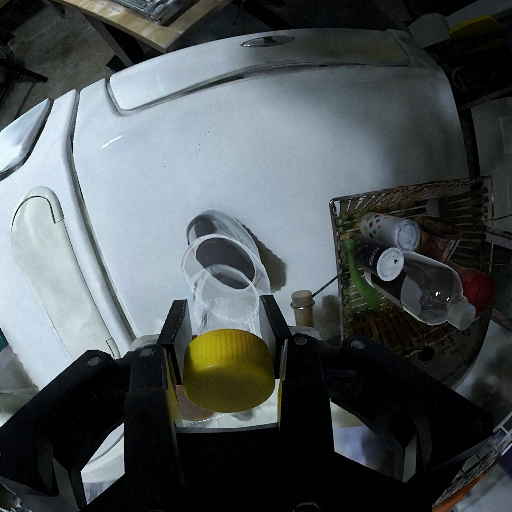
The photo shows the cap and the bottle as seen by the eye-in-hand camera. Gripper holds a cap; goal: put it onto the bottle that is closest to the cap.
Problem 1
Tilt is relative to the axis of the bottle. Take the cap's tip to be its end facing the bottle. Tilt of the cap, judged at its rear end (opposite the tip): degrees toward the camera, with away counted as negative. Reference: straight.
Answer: -10°
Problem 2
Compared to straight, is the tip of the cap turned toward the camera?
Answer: Yes
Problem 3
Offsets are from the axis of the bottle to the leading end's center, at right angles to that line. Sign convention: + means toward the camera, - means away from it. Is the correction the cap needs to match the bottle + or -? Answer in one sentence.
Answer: The correction is -.
